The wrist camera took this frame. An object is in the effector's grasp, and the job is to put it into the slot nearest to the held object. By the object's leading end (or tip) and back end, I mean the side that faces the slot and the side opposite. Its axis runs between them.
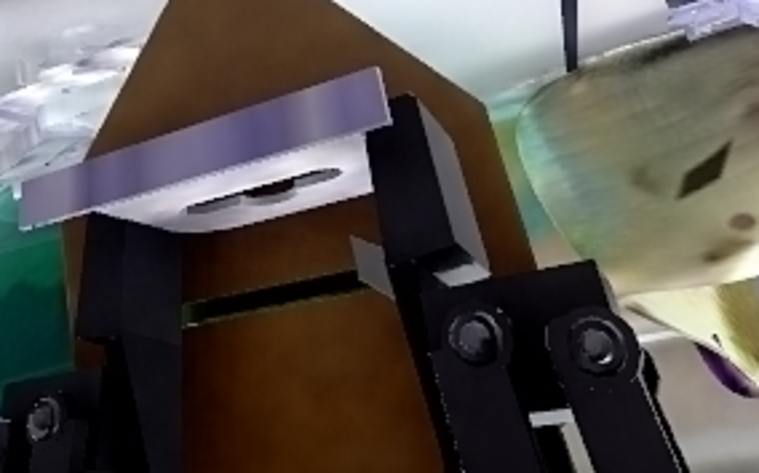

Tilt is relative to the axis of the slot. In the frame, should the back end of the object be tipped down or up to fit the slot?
down
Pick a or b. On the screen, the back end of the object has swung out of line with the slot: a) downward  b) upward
b
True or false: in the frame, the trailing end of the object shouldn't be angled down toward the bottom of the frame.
False
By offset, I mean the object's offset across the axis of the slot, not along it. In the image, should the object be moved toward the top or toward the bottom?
Bottom
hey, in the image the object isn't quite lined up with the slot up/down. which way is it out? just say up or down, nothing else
up
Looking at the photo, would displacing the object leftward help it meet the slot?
Yes
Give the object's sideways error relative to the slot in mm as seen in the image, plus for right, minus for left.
+5.7 mm
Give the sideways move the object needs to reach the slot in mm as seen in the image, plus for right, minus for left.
-5.7 mm
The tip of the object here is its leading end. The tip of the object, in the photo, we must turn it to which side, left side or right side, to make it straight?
left
